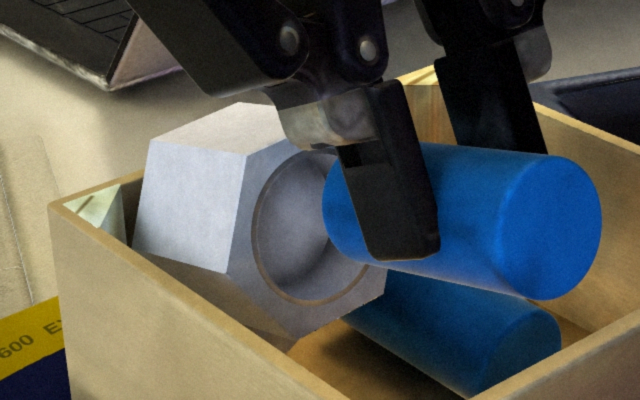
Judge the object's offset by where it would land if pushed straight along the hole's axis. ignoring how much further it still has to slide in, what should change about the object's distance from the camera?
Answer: make it closer

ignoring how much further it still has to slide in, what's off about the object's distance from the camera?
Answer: it's too far

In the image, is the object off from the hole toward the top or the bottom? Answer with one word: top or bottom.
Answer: top
